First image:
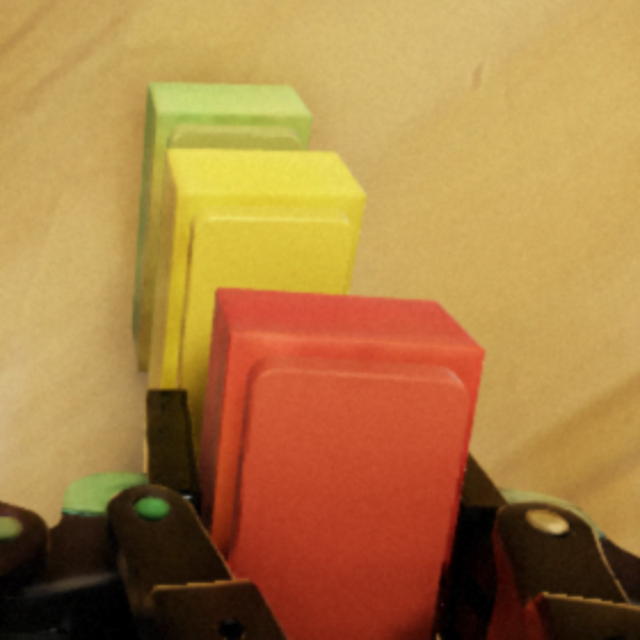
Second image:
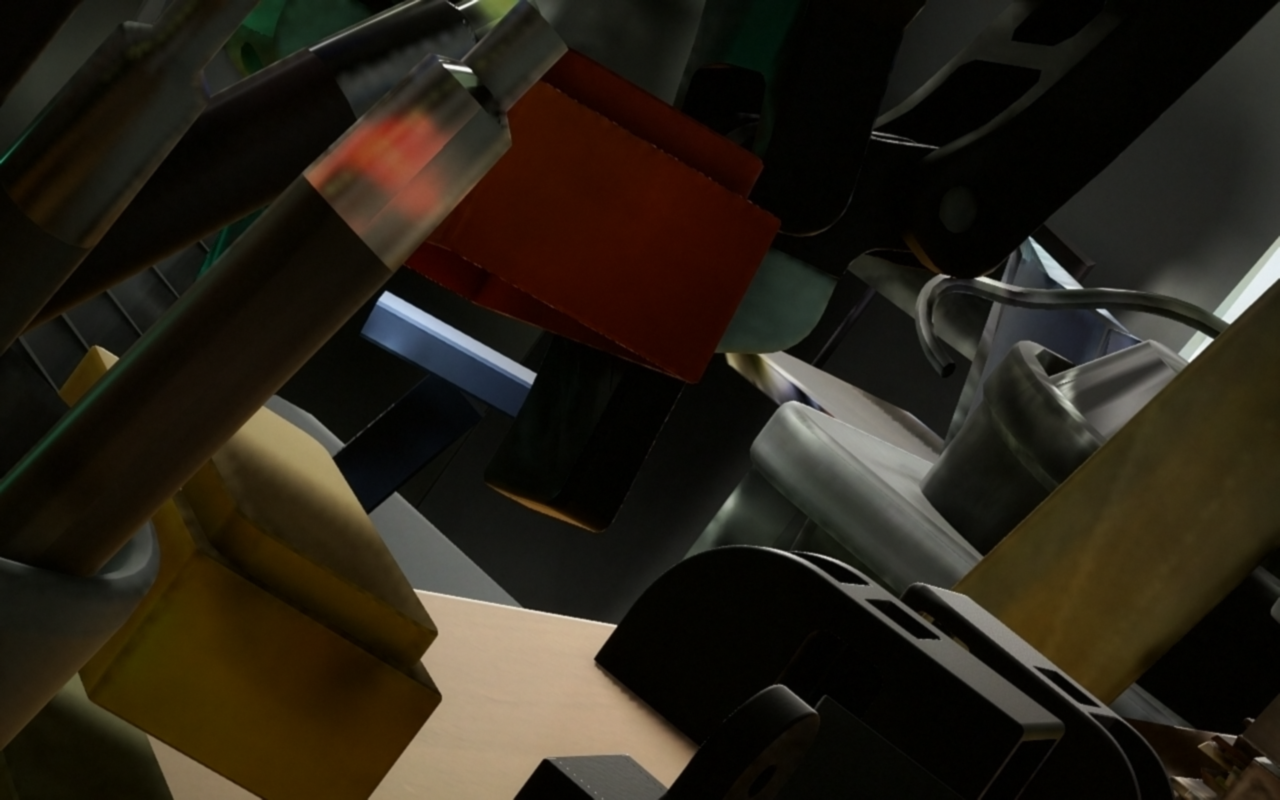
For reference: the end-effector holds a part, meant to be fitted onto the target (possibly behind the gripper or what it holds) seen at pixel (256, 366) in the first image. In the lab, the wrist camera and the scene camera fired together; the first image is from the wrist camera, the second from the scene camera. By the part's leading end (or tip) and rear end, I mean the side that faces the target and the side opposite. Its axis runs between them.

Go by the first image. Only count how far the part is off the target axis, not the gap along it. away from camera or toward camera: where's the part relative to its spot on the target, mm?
away from camera, 3.1 mm
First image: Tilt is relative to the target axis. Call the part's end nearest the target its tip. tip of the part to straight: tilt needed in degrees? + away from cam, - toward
-12.9°
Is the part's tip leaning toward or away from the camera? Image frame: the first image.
It's leaning away from the camera.
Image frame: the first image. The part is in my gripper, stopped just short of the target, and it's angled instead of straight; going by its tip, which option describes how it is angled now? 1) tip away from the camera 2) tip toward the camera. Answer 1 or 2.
1
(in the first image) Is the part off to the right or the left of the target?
It's off to the right.
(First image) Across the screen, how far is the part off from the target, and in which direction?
0.8 mm to the right
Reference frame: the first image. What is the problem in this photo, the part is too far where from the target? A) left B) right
B
